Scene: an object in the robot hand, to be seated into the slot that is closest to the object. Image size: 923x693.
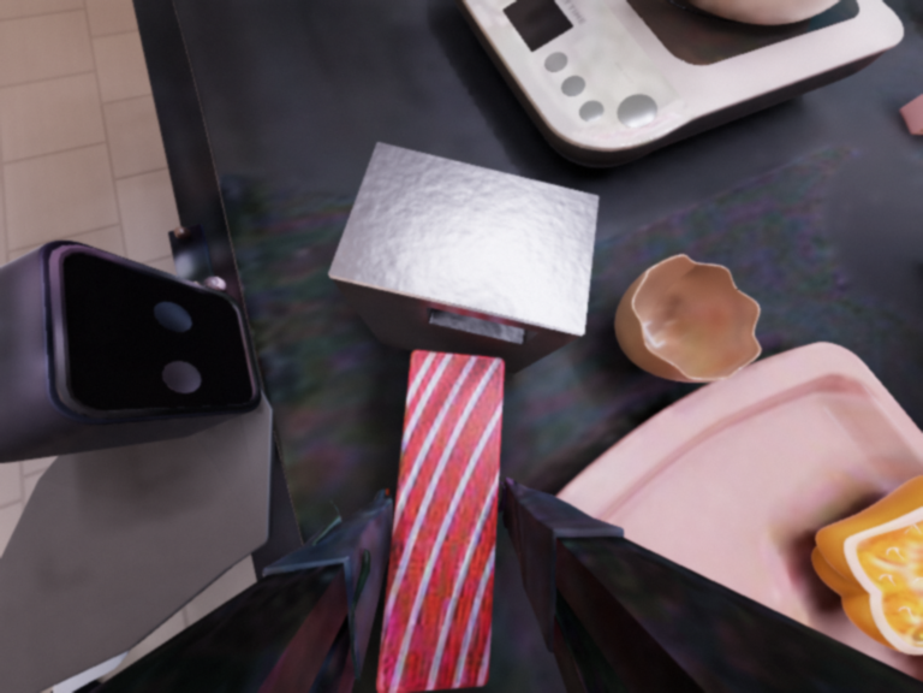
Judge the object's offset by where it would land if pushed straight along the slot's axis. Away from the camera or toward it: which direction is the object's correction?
Toward the camera.

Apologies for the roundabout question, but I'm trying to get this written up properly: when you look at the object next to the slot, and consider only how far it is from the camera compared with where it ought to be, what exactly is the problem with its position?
It's too far from the camera

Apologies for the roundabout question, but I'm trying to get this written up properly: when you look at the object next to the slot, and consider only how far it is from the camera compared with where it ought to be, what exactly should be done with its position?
Move it closer to the camera

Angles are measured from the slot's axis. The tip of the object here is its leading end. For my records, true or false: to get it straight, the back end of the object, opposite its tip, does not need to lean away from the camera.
True

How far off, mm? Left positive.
4 mm

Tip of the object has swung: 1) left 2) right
1
